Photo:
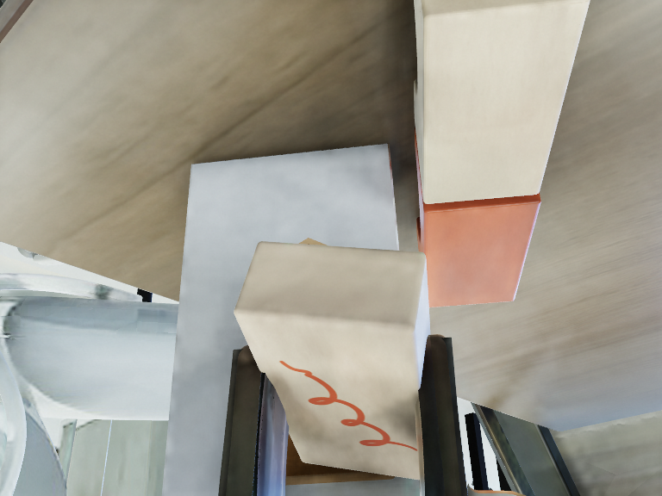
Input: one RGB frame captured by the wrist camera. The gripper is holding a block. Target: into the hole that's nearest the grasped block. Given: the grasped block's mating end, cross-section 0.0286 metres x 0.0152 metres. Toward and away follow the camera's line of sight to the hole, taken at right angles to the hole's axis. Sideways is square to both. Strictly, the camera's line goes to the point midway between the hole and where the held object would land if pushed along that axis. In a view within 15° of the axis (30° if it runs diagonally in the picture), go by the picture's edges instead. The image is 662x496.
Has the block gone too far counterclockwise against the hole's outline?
No
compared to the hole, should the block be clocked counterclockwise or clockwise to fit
counterclockwise
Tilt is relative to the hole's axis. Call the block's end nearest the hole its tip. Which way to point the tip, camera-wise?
Away from the camera.
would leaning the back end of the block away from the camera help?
no
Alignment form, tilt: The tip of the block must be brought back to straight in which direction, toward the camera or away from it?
The tip must be brought back 10° away from the camera.
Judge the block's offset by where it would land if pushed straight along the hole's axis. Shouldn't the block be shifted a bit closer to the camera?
No
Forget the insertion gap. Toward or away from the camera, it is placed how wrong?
Too much toward the camera
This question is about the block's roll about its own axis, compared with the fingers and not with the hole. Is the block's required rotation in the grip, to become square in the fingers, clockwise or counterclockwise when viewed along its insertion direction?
Counterclockwise
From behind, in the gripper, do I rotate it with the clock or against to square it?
against
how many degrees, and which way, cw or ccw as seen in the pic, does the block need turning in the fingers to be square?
11° ccw
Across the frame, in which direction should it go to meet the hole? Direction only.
left
